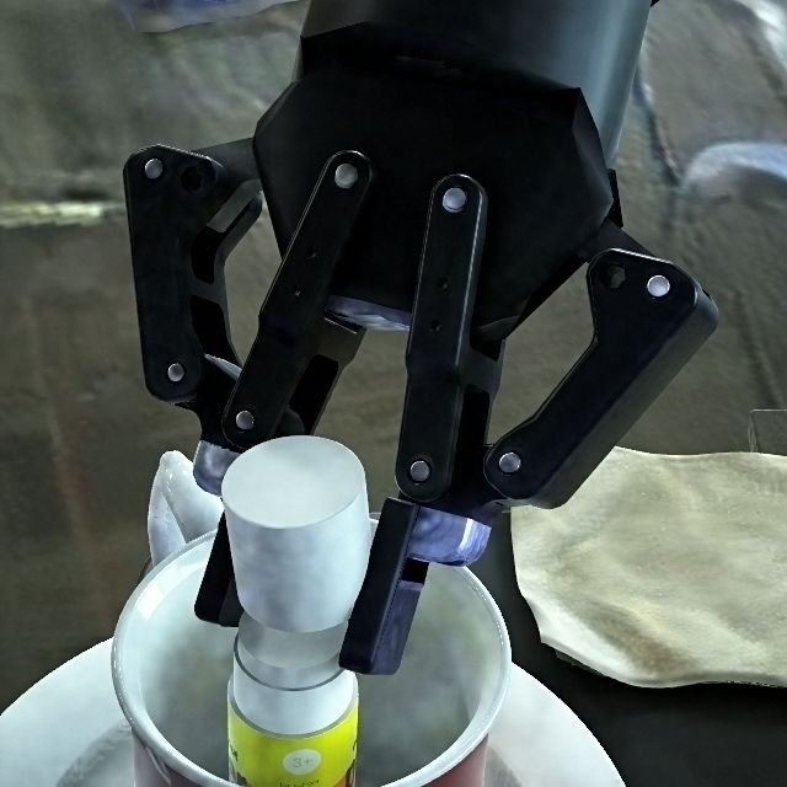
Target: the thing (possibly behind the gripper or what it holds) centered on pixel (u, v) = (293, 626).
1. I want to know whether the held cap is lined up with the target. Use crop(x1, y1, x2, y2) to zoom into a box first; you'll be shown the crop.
crop(130, 430, 450, 750)
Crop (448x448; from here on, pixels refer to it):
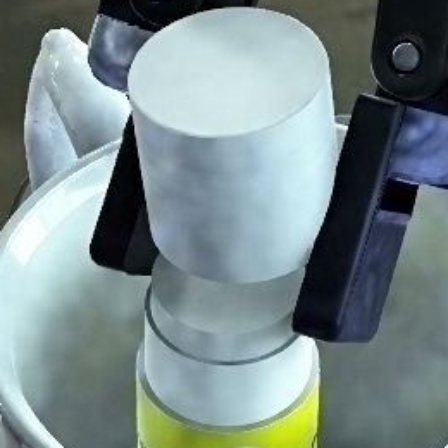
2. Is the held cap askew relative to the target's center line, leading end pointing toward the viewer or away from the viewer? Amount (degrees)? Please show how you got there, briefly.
Leading end at [247, 214]
20 mm back along its center line: [234, 118]
If it were straight, that would be at [248, 120]
The difference has a component of 1.8 px away from the viewer
At about 4.51 px/mm, that's 1.8 / 4.51 = 0.4 mm
Its top leans asin(0.4 / 20) = 1° that way, so its leading end points toward the viewer
Final answer: Toward, 1°
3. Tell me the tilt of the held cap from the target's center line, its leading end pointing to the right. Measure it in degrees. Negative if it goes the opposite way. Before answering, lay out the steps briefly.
Leading end at [247, 214]
20 mm back along its center line: [234, 118]
If it were straight, that would be at [248, 120]
The difference has a component of 14.2 px to the left
At about 6.62 px/mm, that's 14.2 / 6.62 = 2.1 mm
Its top leans asin(2.1 / 20) = 6° that way, so its leading end points to the right
Final answer: 6
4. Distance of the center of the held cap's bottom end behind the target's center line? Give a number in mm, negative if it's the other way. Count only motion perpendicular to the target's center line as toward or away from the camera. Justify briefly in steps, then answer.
Leading end at [247, 214], target at [228, 274]
Gap along the axis ≈ 12.0 mm
Pushed straight on, it lands at [246, 268]
Its miss has a component of 6.3 px away from the viewer
Scale that way ≈ 4.58 px/mm
Offset = 6.3 / 4.58 = 1.4 mm
Final answer: 1.4
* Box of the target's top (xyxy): [150, 219, 306, 332]
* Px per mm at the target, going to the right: 6.3
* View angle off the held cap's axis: 47°
